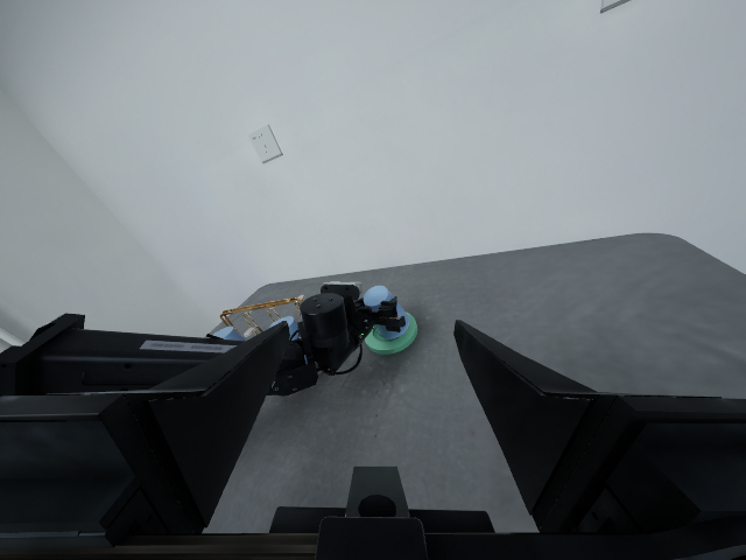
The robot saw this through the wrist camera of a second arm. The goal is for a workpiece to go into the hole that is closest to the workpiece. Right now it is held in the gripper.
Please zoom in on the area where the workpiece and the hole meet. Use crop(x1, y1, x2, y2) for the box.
crop(320, 250, 440, 370)
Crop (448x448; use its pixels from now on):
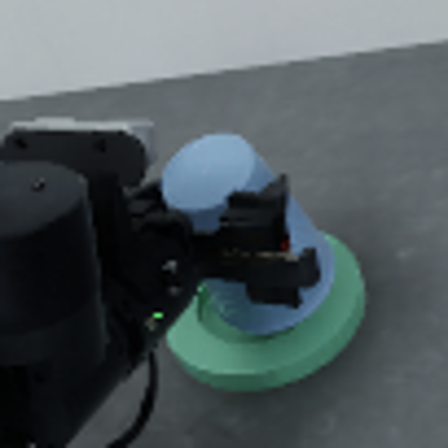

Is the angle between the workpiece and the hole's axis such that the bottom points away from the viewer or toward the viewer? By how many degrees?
10 deg away

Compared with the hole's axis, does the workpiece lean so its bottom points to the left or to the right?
Right

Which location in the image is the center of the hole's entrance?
[258, 292]

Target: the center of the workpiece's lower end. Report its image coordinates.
[271, 275]

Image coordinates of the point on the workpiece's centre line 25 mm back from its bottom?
[258, 253]

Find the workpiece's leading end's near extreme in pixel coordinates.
[293, 326]

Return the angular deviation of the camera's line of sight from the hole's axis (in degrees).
49

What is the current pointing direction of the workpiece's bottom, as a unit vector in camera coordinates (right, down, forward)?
[0.39, 0.68, 0.62]

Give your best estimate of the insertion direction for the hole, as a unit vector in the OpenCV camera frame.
[0.31, 0.82, 0.48]

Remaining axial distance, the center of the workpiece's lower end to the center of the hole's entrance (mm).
Can't tell exactly at this size: probably 0 to 58 mm. A closer look would help.

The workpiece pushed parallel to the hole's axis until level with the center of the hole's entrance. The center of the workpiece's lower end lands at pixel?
[278, 294]

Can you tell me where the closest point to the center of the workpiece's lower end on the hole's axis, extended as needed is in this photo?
[251, 274]
